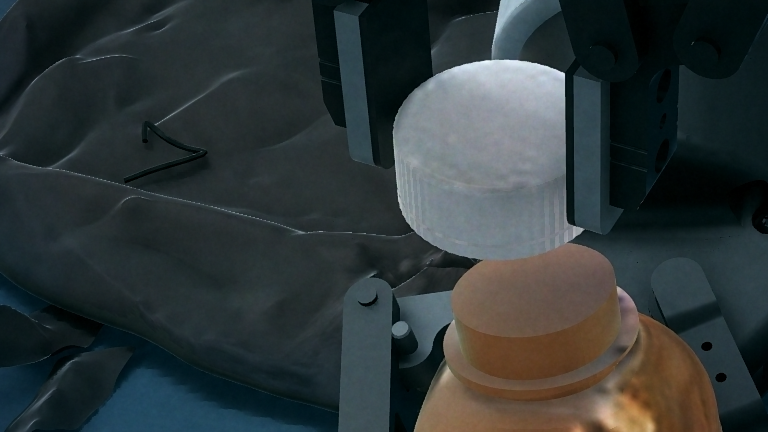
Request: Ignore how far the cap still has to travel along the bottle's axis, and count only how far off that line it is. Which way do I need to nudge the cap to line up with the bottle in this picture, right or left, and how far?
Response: Right, 2.4 mm
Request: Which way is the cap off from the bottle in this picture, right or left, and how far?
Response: Left, 2.4 mm
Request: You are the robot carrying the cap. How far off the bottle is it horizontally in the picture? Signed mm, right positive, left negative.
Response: -2.4 mm
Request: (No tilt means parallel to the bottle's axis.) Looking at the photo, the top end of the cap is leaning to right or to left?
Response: right
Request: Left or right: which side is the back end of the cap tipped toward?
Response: Right
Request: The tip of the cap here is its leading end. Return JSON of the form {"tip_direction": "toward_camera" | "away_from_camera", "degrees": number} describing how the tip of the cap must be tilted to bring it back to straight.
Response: {"tip_direction": "toward_camera", "degrees": 11}
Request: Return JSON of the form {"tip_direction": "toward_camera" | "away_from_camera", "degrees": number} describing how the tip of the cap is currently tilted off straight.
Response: {"tip_direction": "away_from_camera", "degrees": 11}
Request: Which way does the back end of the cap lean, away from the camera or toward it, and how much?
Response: Toward the camera, 11 degrees.
